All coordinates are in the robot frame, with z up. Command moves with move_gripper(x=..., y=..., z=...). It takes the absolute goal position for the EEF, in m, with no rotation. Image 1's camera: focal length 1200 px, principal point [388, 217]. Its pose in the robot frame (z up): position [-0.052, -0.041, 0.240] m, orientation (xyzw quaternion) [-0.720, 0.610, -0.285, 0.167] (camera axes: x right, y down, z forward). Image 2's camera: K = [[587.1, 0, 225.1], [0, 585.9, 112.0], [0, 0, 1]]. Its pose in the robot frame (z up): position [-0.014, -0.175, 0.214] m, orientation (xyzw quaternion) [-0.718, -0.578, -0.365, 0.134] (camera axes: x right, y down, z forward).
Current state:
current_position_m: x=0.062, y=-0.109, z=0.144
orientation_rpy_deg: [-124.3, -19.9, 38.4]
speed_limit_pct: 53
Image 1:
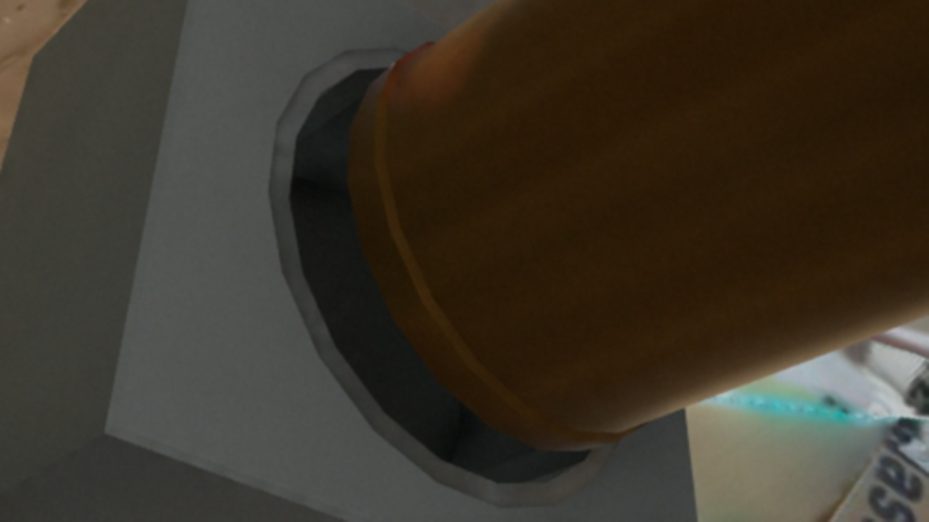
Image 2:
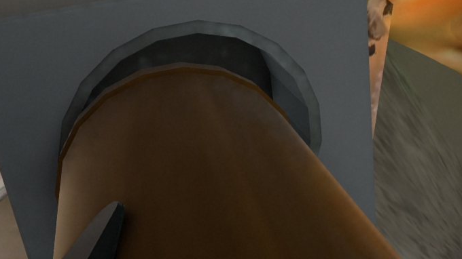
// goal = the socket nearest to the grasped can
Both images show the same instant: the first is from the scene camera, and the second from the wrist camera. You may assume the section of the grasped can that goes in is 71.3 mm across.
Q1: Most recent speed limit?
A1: 53%
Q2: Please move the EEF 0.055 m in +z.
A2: move_gripper(x=0.062, y=-0.109, z=0.199)
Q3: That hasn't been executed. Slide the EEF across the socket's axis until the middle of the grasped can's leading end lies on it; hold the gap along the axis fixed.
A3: move_gripper(x=0.056, y=-0.104, z=0.147)
